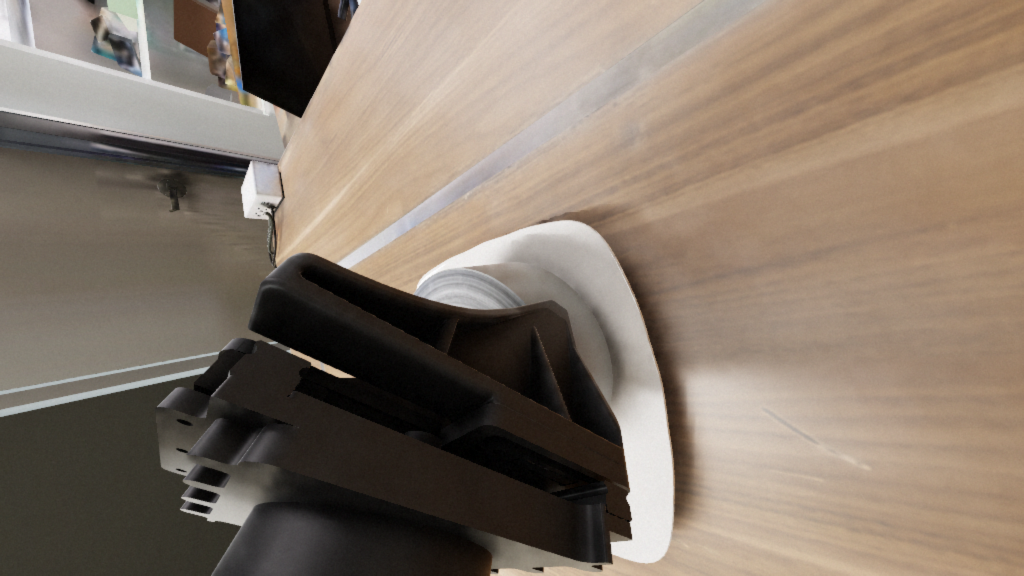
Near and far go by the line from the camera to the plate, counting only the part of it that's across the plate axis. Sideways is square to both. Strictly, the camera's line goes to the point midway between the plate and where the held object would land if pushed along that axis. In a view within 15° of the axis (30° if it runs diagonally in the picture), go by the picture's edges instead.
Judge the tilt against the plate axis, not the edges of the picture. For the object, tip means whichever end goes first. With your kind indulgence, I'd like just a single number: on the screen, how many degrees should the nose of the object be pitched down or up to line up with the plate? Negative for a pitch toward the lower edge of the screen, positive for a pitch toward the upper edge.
-3°
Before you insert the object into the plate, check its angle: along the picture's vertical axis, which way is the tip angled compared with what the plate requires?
Up
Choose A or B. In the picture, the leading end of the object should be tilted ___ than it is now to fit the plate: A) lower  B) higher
A
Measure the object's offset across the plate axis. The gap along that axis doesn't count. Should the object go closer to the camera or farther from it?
Farther
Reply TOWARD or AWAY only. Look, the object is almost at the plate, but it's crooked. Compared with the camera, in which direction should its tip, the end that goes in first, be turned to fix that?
TOWARD
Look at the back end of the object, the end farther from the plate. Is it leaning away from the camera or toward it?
Toward it
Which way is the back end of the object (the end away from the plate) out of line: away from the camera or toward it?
Toward it
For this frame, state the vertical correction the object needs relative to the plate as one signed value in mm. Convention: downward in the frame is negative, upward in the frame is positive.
-12.4 mm
